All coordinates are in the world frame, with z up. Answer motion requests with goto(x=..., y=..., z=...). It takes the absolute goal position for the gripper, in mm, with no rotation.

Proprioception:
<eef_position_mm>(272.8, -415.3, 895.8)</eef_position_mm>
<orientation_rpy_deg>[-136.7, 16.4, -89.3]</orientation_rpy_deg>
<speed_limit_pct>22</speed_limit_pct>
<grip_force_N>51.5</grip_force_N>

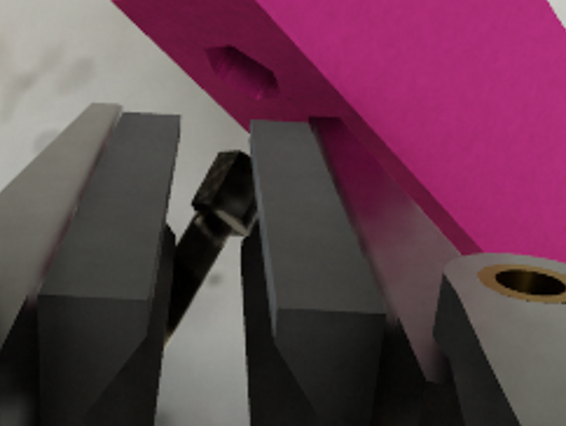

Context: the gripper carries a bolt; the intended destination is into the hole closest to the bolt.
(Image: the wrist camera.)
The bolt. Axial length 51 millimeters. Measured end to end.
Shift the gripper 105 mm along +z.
goto(x=272.8, y=-415.3, z=1000.8)
